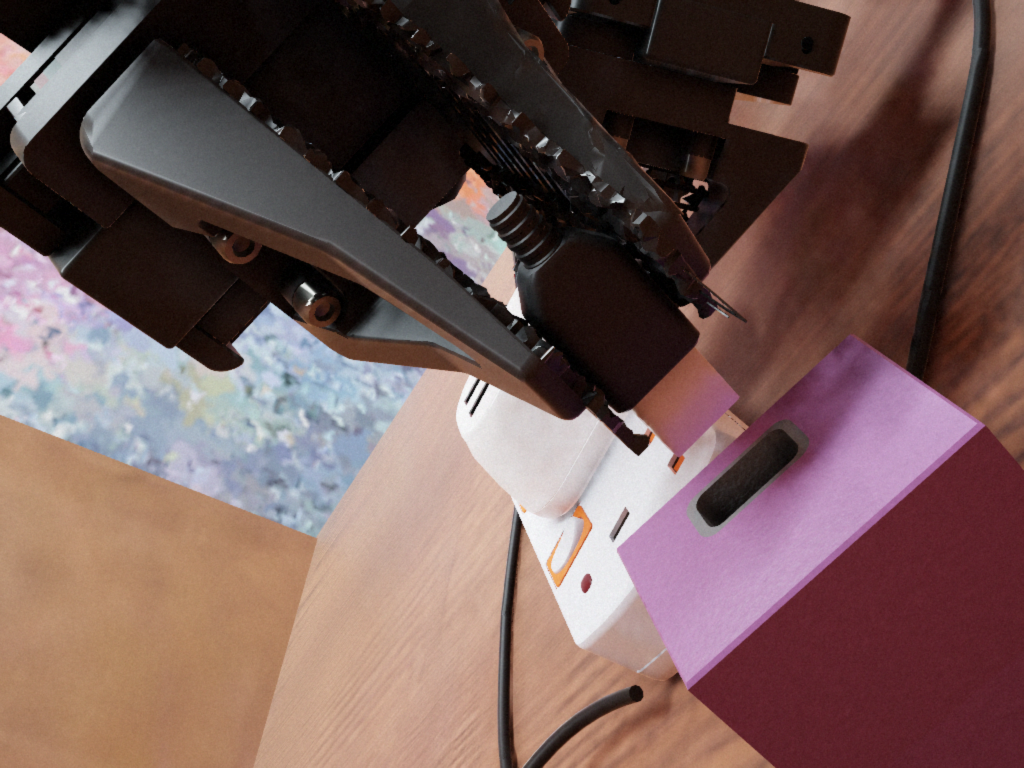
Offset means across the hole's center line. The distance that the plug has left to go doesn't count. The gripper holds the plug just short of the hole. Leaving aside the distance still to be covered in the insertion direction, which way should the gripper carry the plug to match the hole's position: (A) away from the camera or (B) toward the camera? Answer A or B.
A
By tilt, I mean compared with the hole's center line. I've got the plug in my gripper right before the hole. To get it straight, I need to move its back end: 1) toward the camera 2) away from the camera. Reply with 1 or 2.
2
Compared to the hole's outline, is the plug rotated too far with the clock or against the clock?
against
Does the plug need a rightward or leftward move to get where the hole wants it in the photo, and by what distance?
Leftward, 1 mm
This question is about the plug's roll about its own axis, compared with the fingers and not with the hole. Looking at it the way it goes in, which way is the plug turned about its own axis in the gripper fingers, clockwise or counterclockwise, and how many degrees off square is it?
2° clockwise
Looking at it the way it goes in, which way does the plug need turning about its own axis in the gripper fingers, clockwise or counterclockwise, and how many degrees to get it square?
2° counterclockwise
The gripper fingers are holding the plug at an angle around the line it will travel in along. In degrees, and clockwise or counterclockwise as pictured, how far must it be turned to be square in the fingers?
2 degrees, counterclockwise
